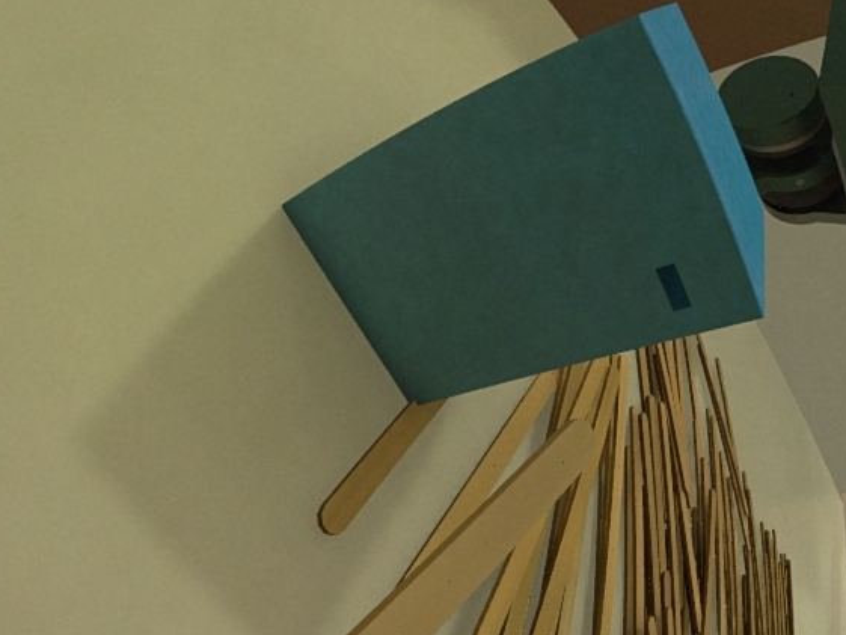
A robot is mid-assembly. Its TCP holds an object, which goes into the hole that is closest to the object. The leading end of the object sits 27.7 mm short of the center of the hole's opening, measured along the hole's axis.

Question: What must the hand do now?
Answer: Swing the object's rear end 14° to the right and 3° away from the viewer, pivoting on its leading end. Move the object 0.5 cm to the right and 0.8 cm toward the viewer. Then push it straight in.
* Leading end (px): (588, 430)
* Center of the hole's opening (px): (673, 287)
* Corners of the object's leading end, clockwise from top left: (577, 413), (586, 412), (599, 447), (590, 448)
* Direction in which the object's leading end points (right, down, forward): [0.56, -0.50, 0.66]
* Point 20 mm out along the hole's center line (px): (653, 358)
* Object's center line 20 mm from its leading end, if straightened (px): (540, 552)
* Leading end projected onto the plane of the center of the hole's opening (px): (630, 320)
